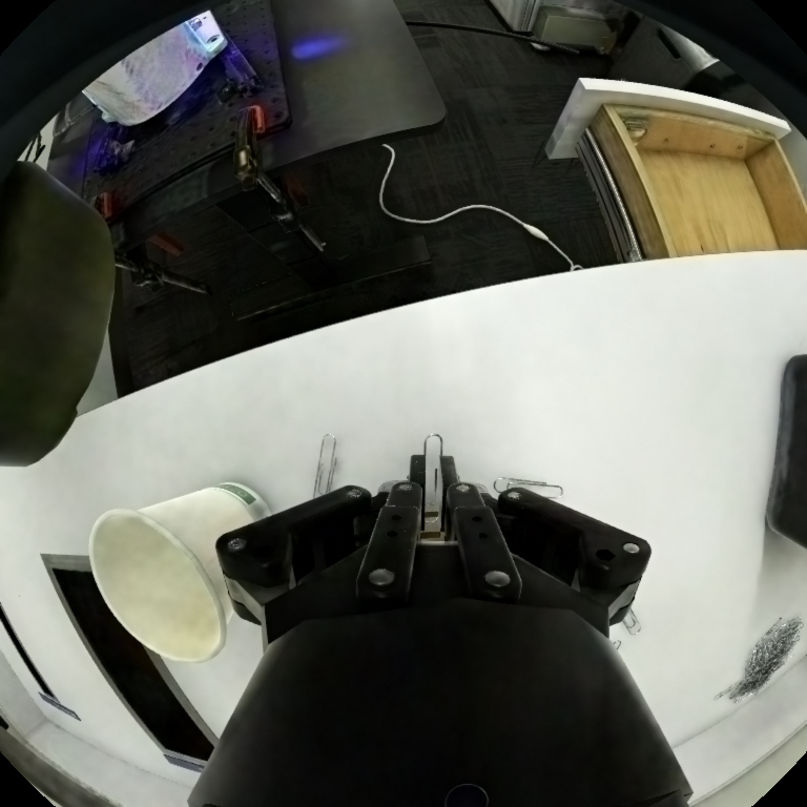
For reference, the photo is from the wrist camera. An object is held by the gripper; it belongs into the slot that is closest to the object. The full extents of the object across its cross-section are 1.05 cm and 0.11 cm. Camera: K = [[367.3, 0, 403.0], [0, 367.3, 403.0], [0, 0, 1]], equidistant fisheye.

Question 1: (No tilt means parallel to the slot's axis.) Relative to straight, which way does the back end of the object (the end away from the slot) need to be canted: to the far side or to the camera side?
Camera side

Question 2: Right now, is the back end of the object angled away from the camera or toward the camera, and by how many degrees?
Away from the camera, 6 degrees

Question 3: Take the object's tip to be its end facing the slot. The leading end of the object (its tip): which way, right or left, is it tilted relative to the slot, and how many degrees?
Left, 4°

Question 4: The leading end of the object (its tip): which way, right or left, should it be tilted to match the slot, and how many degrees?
Right, 4°

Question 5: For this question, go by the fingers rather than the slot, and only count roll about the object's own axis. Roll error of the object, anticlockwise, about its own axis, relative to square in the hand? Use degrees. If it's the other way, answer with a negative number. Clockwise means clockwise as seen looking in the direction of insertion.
11

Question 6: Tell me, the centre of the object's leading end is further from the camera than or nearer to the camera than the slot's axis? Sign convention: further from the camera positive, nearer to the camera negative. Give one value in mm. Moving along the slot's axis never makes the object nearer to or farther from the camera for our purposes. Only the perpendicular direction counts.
0.5

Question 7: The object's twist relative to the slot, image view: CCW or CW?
CCW

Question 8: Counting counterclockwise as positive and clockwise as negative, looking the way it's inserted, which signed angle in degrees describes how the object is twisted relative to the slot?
10°
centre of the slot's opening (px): (426, 535)
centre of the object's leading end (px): (430, 523)
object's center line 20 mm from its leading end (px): (431, 489)
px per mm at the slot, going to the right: 1.9
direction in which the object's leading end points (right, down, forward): [0.00, 0.98, 0.21]
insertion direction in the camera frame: [0.08, 0.95, 0.31]
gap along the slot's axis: 7.2 mm
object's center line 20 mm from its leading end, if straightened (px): (428, 491)
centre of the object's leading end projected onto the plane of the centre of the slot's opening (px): (430, 534)
